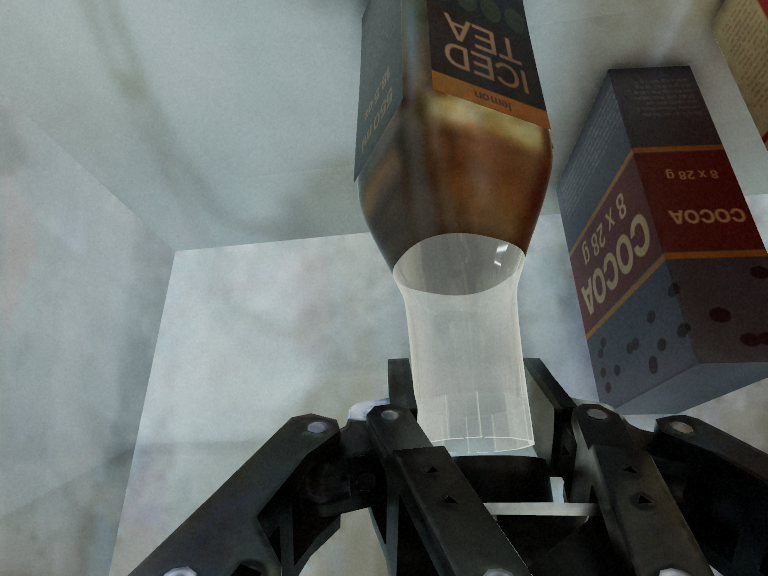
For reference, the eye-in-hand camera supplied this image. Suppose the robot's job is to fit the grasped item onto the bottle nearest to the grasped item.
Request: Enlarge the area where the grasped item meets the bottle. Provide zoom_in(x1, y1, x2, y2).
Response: zoom_in(350, 326, 600, 576)
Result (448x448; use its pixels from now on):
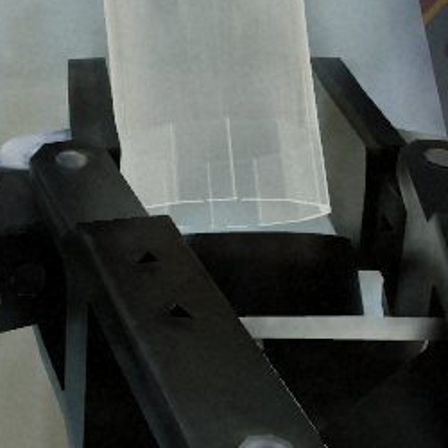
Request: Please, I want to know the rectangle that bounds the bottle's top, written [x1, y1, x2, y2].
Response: [117, 199, 330, 228]
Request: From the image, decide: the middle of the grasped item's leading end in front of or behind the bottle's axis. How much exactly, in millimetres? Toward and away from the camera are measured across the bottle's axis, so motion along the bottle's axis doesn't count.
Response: Hard to tell from this view: probably between 1 mm in front and 10 mm behind. I'd look again from closer, or from another side.
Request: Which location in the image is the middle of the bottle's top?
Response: (222, 215)
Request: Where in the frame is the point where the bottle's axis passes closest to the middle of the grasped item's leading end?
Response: (225, 244)
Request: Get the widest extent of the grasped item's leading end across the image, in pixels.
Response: 247 px
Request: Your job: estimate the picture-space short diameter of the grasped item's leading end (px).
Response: 24 px
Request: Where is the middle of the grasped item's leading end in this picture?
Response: (225, 244)
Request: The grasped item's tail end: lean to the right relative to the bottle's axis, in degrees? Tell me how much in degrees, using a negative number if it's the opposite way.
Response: 0
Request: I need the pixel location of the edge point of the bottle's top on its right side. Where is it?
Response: (331, 211)
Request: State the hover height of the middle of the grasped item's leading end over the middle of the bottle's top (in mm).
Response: 5 mm
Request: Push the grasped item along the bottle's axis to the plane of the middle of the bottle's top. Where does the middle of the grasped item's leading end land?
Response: (223, 216)
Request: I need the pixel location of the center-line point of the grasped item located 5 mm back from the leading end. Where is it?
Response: (228, 277)
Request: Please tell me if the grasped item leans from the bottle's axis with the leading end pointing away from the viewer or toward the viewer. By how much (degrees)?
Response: 0°
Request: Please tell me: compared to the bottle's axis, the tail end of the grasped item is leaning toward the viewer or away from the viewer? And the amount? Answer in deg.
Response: 0°
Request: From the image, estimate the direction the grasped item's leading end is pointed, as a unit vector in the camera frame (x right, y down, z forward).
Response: [-0.01, -0.91, 0.43]
